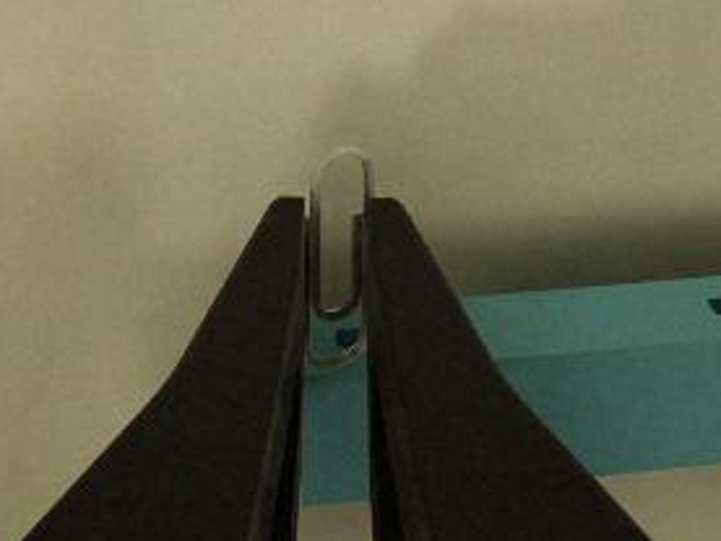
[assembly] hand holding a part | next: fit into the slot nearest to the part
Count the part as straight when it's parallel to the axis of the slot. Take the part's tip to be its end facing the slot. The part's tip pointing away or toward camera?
away
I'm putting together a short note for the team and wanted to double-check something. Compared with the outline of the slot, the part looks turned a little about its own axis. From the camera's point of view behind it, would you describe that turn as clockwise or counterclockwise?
Counterclockwise
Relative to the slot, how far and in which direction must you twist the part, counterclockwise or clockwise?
Twist it 12° clockwise.
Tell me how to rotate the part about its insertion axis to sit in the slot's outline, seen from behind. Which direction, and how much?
Clockwise, 12 degrees
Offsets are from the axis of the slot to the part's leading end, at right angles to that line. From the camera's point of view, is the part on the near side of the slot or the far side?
The near side.
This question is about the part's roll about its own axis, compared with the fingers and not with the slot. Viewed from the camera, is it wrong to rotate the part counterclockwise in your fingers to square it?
Yes
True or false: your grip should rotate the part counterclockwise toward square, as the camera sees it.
False
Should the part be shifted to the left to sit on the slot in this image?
No
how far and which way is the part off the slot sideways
4.6 mm left
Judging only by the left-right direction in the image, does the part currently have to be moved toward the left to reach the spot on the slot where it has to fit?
No
